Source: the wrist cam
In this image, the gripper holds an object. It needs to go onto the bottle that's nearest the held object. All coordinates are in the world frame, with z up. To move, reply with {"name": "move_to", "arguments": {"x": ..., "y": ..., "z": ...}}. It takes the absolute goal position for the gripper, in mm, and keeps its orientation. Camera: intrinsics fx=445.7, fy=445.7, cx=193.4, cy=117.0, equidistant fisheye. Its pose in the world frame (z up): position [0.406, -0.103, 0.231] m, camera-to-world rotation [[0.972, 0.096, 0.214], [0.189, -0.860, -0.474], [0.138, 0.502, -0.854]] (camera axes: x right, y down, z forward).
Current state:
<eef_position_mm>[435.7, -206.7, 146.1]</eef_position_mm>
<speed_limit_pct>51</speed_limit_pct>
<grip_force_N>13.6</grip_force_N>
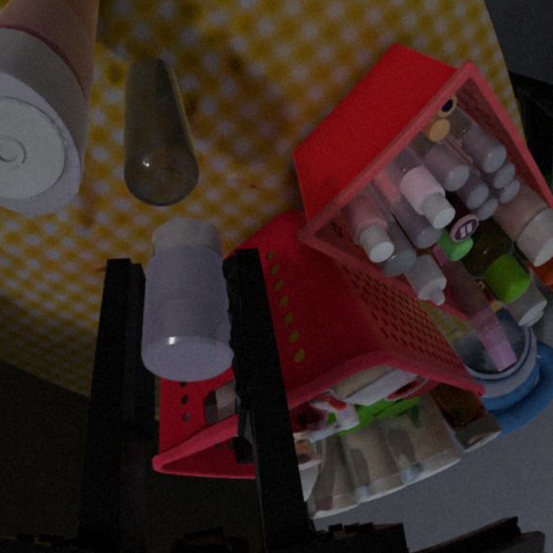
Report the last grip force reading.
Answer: 13.6 N
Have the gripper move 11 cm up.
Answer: {"name": "move_to", "arguments": {"x": 435.7, "y": -206.7, "z": 256.1}}
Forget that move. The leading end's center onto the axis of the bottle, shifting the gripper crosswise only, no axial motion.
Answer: {"name": "move_to", "arguments": {"x": 431.1, "y": -209.8, "z": 146.1}}
